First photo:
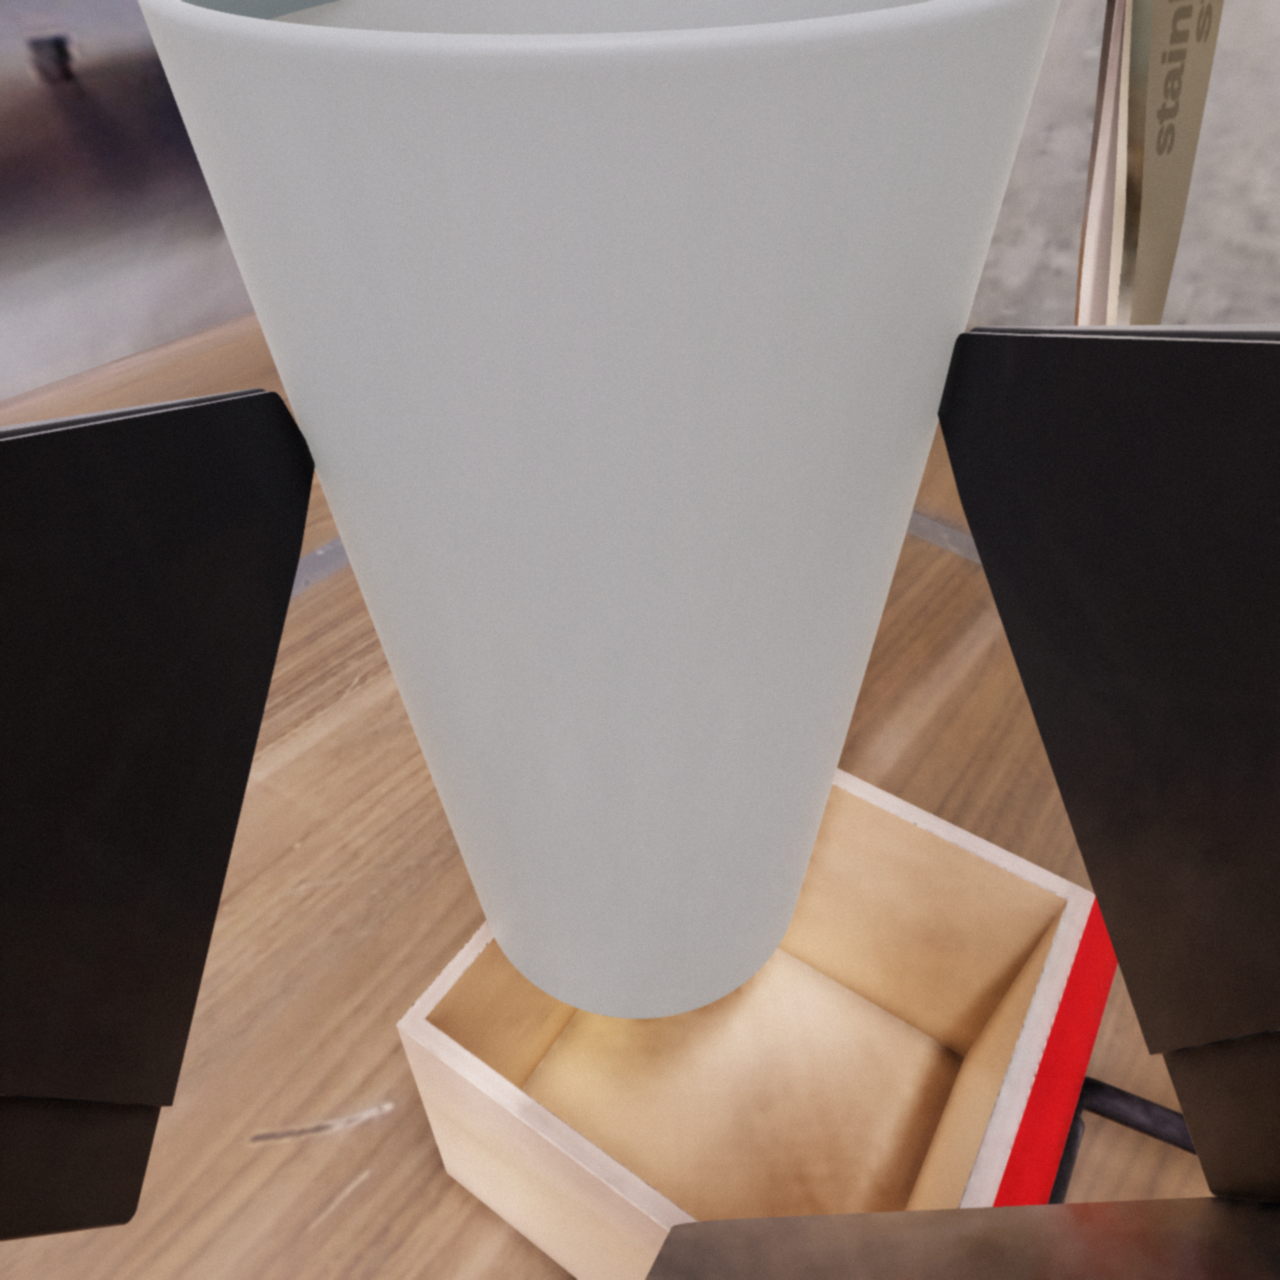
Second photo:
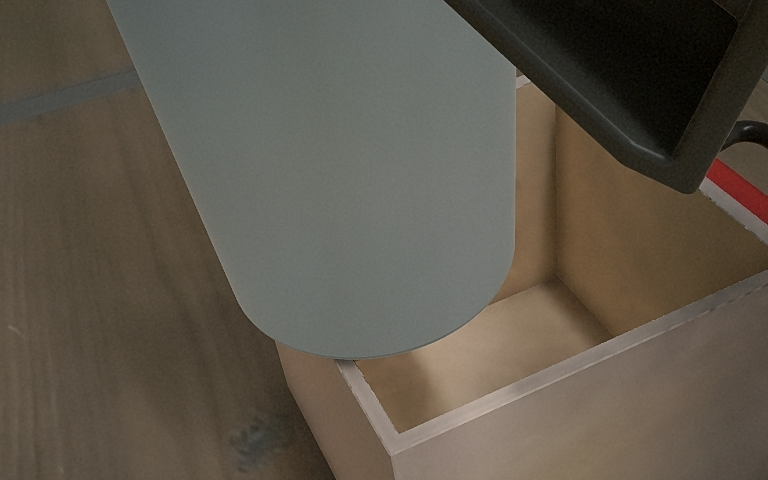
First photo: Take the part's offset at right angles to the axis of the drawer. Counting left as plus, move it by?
-31 mm
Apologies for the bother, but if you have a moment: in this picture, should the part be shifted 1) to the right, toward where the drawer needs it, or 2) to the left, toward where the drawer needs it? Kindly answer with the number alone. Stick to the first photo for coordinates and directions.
1
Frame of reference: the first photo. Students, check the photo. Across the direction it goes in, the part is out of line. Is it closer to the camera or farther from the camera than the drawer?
Farther
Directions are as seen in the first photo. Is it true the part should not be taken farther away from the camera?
Yes
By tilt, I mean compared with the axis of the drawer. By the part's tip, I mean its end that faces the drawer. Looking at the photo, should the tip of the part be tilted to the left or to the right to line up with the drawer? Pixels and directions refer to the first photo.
To the left.
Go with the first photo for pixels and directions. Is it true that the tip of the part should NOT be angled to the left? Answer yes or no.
no
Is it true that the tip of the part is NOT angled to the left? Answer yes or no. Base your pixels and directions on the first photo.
yes
